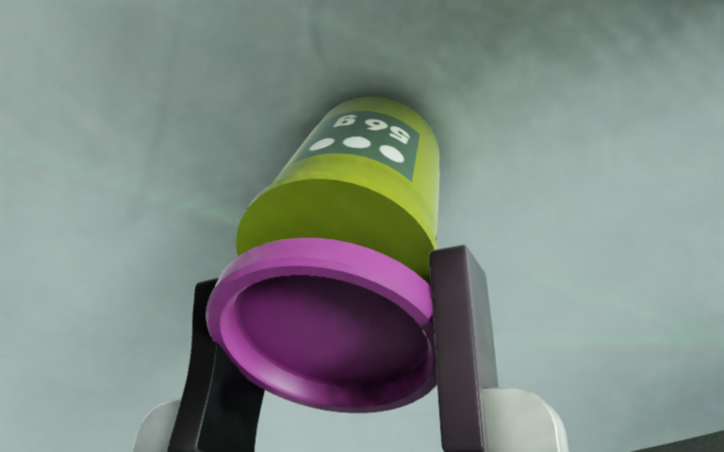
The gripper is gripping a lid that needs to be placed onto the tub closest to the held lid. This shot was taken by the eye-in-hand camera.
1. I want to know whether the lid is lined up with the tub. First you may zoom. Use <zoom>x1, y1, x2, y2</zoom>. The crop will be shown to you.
<zoom>220, 30, 640, 450</zoom>
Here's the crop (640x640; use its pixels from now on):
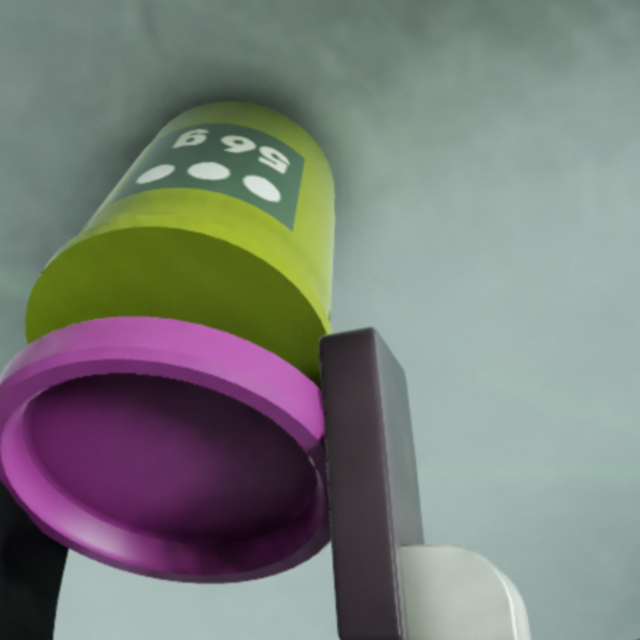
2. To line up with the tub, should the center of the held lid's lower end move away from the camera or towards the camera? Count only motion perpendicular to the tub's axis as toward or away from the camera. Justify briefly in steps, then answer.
Leading end at [171, 448], tub at [175, 358]
Gap along the axis ≈ 14.5 mm
Pushed straight on, it lands at [192, 376]
Its miss has a component of 12.1 px away from the camera
Scale that way ≈ 4.79 px/mm
Offset = 12.1 / 4.79 = 2.5 mm
So: towards
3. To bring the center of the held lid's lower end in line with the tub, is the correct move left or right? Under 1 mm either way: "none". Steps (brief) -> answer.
Leading end at [171, 448], tub at [175, 358]
Gap along the axis ≈ 14.5 mm
Pushed straight on, it lands at [192, 376]
Its miss has a component of 20.6 px right
Scale that way ≈ 6.67 px/mm
Offset = 20.6 / 6.67 = 3.1 mm
So: left
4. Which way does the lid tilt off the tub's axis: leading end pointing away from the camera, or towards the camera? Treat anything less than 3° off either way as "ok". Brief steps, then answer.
If it were straight, the lid would be seen about 50° from end-on
It's seen about 54° from end-on
Its rear end leans 54 - 50 = 4° away from the camera, so its leading end points towards the camera
So: towards
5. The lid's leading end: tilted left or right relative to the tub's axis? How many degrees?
2° left
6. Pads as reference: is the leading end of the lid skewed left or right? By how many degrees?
0°
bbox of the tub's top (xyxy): [25, 226, 333, 464]
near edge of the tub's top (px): [212, 234]
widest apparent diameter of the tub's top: 316 px
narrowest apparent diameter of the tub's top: 228 px
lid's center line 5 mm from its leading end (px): [164, 477]
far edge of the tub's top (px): [147, 457]
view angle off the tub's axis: 44°
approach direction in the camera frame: [0.17, -0.61, 0.77]
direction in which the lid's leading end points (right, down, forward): [0.16, -0.67, 0.73]
